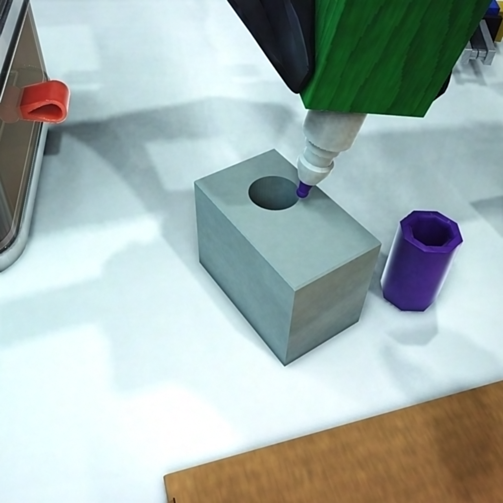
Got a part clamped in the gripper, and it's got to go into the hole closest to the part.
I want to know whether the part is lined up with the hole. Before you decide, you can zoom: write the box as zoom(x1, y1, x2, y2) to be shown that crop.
zoom(150, 0, 460, 310)
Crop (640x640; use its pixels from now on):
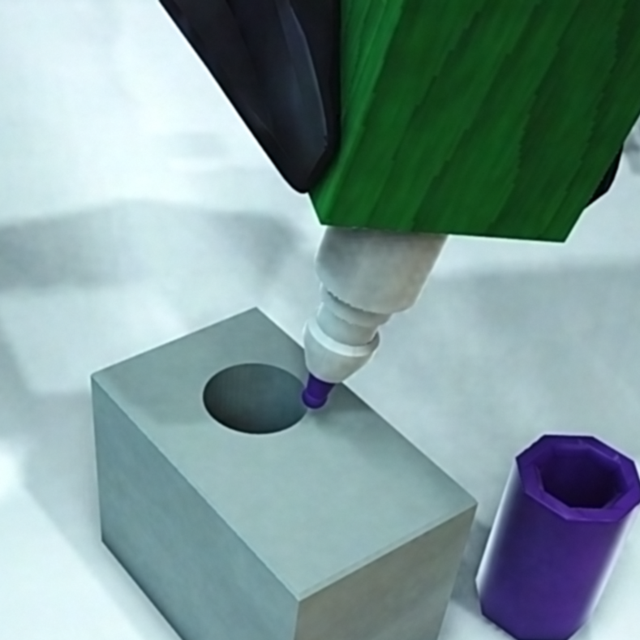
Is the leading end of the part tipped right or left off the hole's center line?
Left
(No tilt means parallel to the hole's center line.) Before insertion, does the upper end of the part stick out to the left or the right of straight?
right
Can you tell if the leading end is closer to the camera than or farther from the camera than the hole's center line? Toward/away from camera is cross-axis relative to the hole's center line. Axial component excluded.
Closer
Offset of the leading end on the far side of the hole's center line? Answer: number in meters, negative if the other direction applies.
-0.004
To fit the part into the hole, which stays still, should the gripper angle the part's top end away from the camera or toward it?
Angle the top end 2 degrees away from the camera.
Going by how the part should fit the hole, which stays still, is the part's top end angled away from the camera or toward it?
The top end is angled 2 degrees toward the camera.
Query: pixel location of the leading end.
[311, 405]
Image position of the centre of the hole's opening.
[256, 397]
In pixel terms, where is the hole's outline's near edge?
[251, 434]
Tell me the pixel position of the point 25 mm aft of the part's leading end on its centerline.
[371, 266]
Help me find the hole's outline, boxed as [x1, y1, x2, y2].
[202, 363, 309, 434]
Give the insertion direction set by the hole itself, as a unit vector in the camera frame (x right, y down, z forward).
[-0.03, 0.67, 0.74]
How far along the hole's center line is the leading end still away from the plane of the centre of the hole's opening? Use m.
0.003 m
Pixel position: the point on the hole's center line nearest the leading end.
[257, 381]
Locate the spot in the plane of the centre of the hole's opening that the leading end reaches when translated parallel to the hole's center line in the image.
[308, 421]
